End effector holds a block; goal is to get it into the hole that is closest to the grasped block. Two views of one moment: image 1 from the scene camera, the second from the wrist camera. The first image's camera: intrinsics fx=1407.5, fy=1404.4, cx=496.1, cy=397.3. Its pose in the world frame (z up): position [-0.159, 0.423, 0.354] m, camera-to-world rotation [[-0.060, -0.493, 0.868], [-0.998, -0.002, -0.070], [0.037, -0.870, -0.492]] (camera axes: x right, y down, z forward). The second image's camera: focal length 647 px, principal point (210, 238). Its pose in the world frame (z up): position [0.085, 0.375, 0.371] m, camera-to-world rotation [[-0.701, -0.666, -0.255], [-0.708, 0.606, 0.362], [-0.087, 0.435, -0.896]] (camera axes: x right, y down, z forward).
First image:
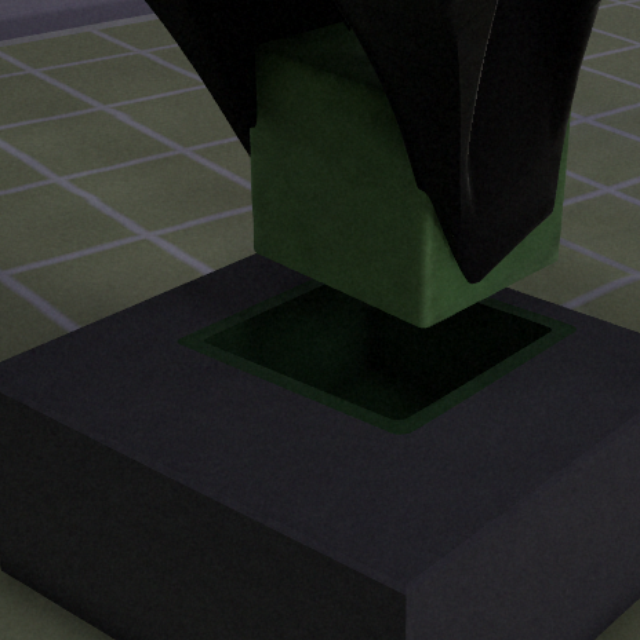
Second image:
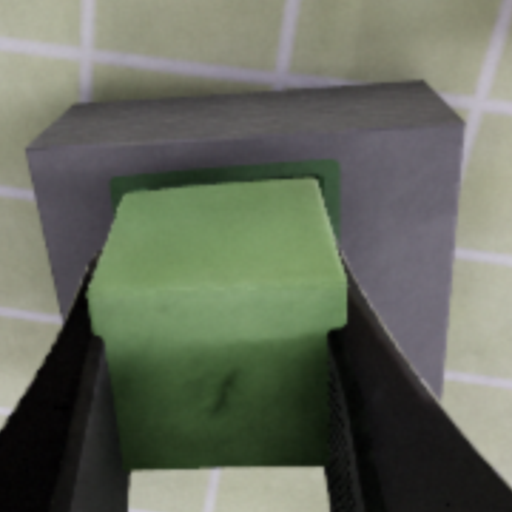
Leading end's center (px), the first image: (408, 254)
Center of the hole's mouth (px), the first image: (381, 334)
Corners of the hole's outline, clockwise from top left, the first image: (201, 340), (367, 262), (554, 329), (398, 424)
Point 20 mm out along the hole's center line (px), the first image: (380, 219)
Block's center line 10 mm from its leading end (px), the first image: (412, 197)
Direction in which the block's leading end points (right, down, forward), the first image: [-0.09, 0.85, 0.52]
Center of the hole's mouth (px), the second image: (228, 268)
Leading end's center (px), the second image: (223, 268)
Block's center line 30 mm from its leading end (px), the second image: (222, 364)
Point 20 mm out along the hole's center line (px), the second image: (221, 320)
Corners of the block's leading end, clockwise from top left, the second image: (119, 187), (317, 177), (316, 341), (140, 348)
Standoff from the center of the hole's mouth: 12 mm
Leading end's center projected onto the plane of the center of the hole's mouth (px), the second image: (227, 241)
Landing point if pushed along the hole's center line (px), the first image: (408, 321)
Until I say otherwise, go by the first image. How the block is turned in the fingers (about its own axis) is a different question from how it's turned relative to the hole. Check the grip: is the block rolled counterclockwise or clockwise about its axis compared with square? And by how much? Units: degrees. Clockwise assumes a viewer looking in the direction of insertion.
Clockwise, 1 degree
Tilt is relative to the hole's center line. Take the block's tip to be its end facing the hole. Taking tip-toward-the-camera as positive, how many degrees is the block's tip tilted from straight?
-2 degrees
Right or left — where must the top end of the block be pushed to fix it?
It must be pushed to the left.
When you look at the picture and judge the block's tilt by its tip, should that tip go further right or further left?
The tip should go further right.
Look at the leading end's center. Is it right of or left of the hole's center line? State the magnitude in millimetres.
Right, 4 mm
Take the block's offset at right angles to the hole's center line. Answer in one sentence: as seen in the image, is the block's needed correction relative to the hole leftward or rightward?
Its needed correction is leftward.
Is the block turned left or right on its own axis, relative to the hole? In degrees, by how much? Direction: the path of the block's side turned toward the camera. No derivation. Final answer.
Left, 1 degree
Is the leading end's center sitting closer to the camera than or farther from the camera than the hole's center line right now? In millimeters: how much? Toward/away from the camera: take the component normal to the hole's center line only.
Farther, 5 mm
